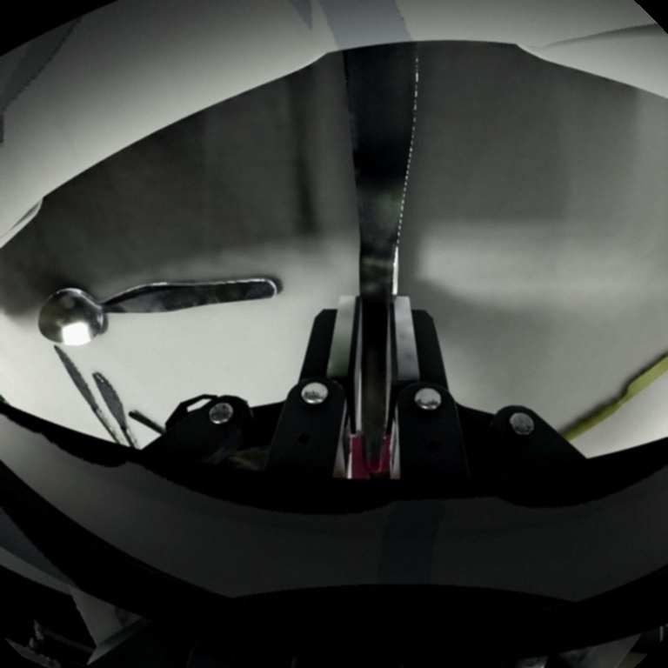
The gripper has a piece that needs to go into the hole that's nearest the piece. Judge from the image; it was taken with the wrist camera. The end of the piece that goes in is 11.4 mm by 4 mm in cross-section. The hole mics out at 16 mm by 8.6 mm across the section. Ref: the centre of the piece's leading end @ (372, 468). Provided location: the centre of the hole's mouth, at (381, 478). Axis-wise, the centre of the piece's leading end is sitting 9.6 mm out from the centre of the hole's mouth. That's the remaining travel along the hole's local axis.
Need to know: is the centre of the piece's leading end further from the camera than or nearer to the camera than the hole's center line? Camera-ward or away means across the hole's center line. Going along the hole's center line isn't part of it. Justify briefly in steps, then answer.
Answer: Leading end at (372, 468), hole at (381, 478)
Gap along the axis ≈ 9.6 mm
Pushed straight in, it lands at (374, 474)
Its miss has a component of 5.4 px further from the camera
Scale that way ≈ 1.57 px/mm
Offset = 5.4 / 1.57 = 3.4 mm
So: Further
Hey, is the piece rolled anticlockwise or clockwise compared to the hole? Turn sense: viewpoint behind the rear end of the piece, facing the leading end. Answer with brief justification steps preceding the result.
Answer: Across its leading end, its midline runs from (365, 465) to (380, 470)
Matched to the hole, that would run from (364, 468) to (381, 467)
So it's rolled about 23° clockwise
So: Clockwise
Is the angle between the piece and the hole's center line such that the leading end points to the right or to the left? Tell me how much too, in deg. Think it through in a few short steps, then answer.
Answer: Leading end at (372, 468)
50 mm back along its center line: (376, 412)
If it were straight, that would be at (359, 420)
The difference has a component of 18.1 px to the right
At about 2.4 px/mm, that's 18.1 / 2.4 = 7.5 mm
Its rear end leans asin(7.5 / 50) = 9° that way, so its leading end points to the left
So: 9 degrees left
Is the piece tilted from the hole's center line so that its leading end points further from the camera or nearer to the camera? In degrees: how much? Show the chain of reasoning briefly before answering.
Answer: If it were straight, the piece would be seen about 24° from end-on
It's seen about 28° from end-on
Its rear end leans 28 - 24 = 4° further from the camera, so its leading end points nearer to the camera
So: 4 degrees nearer
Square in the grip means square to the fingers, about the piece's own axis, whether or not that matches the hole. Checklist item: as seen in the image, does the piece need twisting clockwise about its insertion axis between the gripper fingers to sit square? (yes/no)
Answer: No
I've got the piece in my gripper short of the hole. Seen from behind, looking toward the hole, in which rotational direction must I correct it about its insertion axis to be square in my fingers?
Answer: Counter-clockwise
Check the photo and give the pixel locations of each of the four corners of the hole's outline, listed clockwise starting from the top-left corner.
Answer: (367, 472), (395, 470), (396, 484), (367, 486)
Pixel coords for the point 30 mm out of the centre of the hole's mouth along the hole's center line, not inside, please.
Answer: (376, 456)
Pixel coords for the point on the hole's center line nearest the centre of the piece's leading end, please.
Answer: (380, 472)
